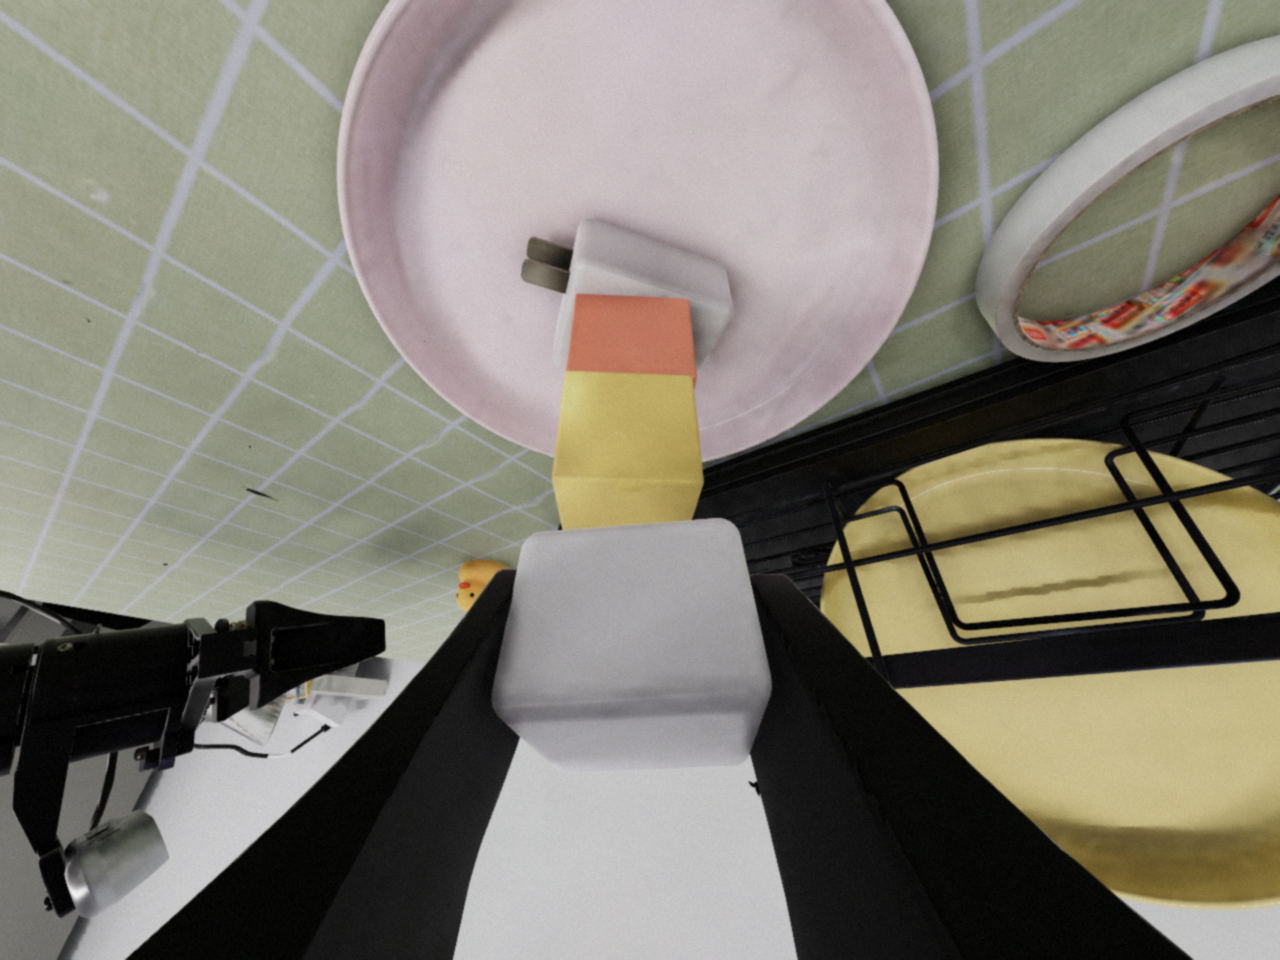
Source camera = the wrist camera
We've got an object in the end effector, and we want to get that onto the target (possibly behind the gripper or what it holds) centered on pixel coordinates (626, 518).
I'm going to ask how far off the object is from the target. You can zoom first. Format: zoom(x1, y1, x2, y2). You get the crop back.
zoom(250, 40, 1010, 800)
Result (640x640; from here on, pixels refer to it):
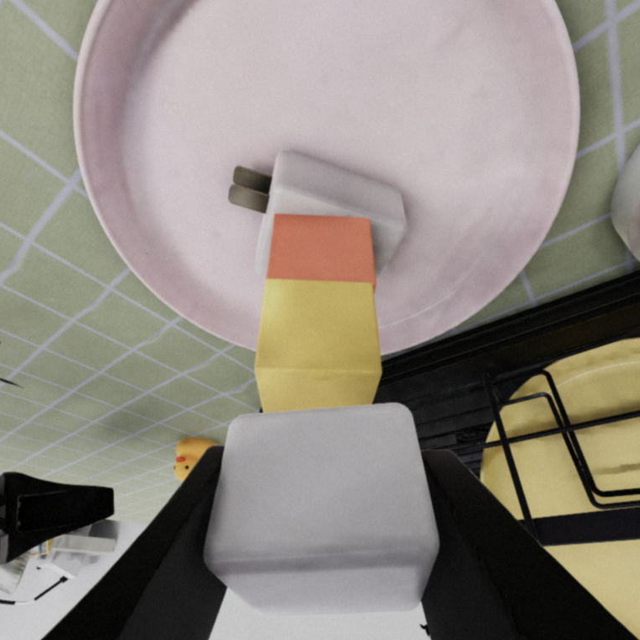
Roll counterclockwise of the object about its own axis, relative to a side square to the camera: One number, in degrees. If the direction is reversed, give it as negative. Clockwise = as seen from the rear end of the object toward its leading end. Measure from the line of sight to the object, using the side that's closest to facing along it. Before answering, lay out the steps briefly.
Across its leading end, its midline runs from [253, 456] to [403, 446]
Square to the camera, that would run from [251, 453] to [402, 450]
So it's rolled about 5° counterclockwise
Answer: 5
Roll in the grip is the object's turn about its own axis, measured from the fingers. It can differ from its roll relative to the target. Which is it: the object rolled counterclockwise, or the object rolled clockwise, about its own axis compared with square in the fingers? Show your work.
Across its leading end, its midline runs from [253, 456] to [403, 446]
Square in the fingers, that would run from [251, 451] to [402, 451]
So it's rolled about 8° counterclockwise
Answer: counterclockwise
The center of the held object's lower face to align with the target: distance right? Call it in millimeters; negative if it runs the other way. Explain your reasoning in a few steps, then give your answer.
Leading end at [327, 451], target at [316, 402]
Gap along the axis ≈ 23.7 mm
Pushed straight on, it lands at [326, 360]
Its miss has a component of 9.7 px right
Scale that way ≈ 3.64 px/mm
Offset = 9.7 / 3.64 = 2.7 mm
Answer: -2.7
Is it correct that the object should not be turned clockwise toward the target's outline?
No
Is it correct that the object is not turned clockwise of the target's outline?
Yes
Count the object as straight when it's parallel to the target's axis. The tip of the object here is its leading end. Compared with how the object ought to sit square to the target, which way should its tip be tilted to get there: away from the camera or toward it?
Toward it
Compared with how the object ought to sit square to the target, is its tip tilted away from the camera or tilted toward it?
Away from the camera
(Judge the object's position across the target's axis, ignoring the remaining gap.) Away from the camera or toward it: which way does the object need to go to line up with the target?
away
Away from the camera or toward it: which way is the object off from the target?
toward
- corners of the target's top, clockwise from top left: [252, 370], [383, 373], [365, 427], [264, 425]
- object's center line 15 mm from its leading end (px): [328, 522]
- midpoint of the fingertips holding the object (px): [326, 486]
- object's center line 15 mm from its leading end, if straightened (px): [327, 526]
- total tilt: 11°
